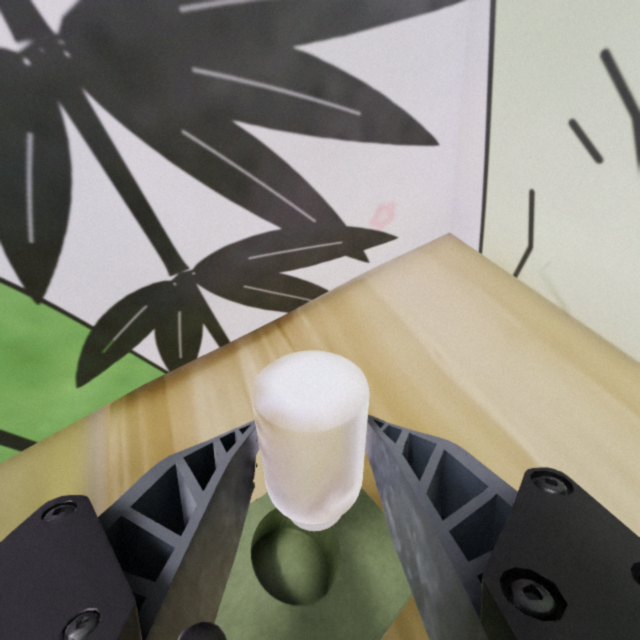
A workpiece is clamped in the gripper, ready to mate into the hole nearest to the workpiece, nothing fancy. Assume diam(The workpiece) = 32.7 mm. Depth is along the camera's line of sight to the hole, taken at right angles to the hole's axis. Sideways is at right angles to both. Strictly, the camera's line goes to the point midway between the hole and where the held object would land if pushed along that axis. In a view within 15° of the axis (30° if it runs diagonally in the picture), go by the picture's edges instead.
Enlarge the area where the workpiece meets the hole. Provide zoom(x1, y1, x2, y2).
zoom(160, 300, 500, 640)
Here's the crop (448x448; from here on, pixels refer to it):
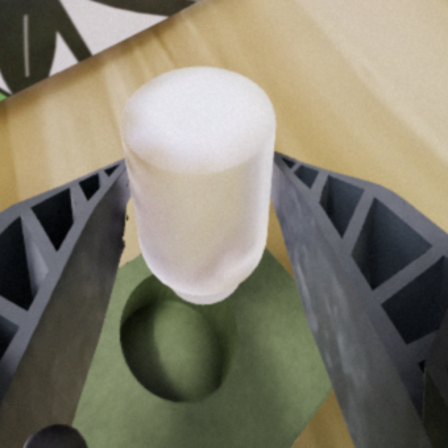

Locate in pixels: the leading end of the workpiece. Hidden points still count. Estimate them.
[204, 262]

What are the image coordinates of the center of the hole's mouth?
[180, 327]

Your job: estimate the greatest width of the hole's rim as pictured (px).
134

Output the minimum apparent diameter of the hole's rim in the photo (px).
117

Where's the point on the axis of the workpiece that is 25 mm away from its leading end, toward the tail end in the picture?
[202, 204]

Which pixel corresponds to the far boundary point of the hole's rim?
[201, 275]

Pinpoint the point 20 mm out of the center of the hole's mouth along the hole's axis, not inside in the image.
[195, 291]

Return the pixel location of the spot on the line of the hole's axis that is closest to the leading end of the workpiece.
[204, 268]

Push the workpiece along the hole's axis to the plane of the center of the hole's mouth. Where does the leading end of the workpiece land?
[180, 322]

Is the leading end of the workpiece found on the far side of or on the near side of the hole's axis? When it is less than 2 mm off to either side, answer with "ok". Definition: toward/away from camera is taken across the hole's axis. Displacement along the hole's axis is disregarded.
ok

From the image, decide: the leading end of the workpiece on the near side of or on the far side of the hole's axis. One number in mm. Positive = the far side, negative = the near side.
1.4

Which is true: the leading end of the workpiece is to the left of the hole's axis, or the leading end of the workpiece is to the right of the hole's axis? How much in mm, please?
0.6 mm left

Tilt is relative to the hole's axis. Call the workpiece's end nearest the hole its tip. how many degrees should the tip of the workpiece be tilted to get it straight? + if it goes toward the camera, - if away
+7.1°

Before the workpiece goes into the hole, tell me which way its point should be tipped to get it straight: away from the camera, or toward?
Toward

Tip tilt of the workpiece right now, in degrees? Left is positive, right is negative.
-13.4°

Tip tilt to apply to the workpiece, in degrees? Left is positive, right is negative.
+13.4°

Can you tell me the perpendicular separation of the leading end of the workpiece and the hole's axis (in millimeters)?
1.5
